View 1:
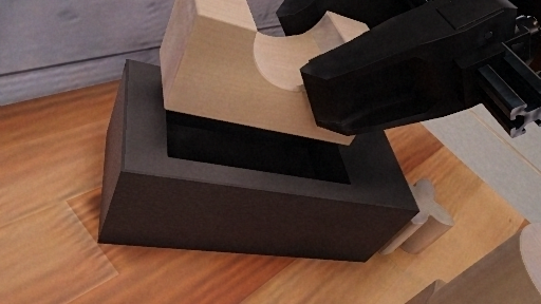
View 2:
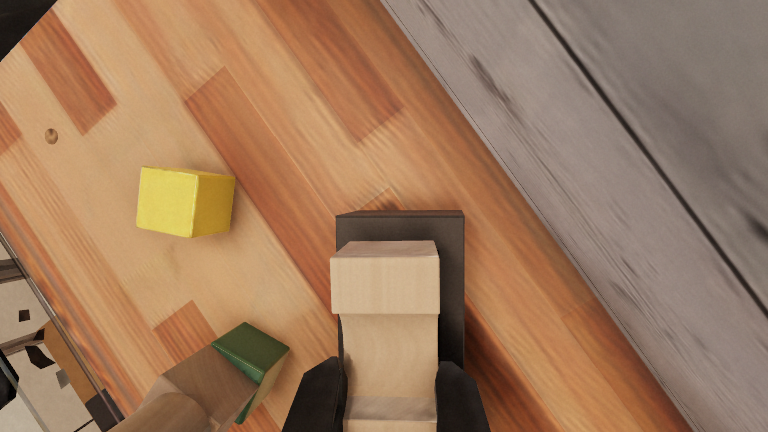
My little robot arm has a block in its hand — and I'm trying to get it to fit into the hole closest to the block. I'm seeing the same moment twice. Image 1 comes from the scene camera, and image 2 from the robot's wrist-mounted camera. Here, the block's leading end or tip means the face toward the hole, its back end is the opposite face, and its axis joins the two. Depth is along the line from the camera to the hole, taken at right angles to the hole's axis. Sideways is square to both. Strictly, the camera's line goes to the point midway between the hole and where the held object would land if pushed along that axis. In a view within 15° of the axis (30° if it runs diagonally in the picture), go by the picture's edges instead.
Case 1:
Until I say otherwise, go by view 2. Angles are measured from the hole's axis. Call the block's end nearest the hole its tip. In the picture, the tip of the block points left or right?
left
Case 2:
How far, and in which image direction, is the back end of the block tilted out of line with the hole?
5° to the right
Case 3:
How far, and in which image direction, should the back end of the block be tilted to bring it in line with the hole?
5° to the left
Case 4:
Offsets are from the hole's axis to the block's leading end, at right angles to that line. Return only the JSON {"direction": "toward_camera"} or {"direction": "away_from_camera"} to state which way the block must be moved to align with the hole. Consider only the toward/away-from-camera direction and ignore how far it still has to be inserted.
{"direction": "away_from_camera"}
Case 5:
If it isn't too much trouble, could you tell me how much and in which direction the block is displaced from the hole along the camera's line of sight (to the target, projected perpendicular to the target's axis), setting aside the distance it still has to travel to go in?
6.9 mm toward the camera
